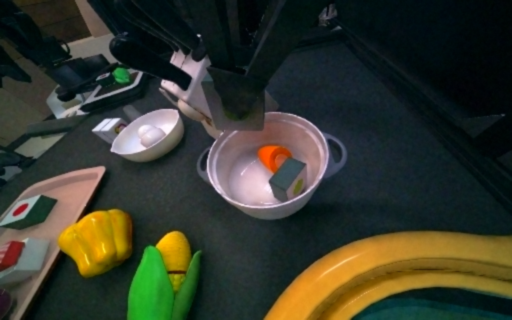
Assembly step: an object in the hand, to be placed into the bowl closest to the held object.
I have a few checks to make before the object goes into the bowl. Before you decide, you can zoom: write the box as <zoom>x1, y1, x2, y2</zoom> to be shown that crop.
<zoom>150, 0, 440, 290</zoom>
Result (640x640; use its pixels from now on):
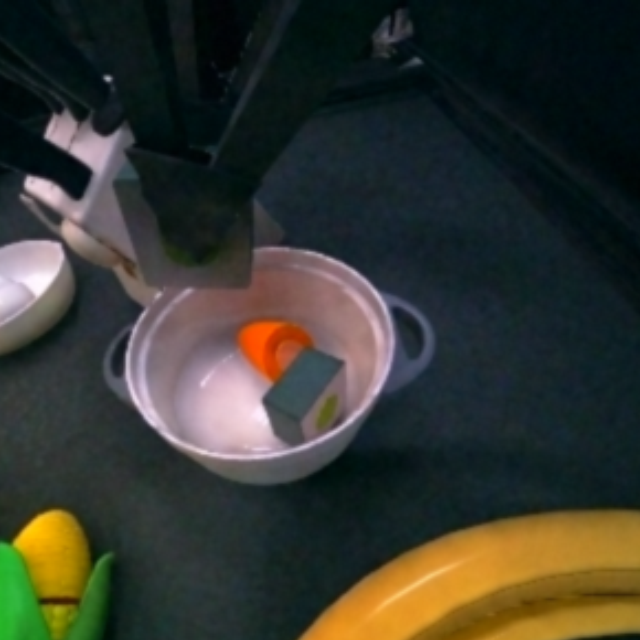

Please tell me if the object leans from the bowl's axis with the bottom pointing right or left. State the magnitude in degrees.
8° left

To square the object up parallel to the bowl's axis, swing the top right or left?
Left

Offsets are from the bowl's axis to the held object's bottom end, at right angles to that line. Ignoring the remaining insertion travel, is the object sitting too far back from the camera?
Yes.

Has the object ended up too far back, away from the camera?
Yes

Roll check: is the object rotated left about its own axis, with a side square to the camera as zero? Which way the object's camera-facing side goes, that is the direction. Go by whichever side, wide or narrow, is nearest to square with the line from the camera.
Yes

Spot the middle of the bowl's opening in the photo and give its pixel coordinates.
(250, 329)

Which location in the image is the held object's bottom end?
(202, 269)

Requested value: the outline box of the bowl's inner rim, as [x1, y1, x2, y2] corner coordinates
[128, 250, 389, 455]

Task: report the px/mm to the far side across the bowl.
1.7

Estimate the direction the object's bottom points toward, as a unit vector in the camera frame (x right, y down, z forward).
[0.05, 0.61, 0.79]

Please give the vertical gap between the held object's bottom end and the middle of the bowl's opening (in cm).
3.5

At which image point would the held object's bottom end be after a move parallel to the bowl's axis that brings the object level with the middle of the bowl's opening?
(222, 332)
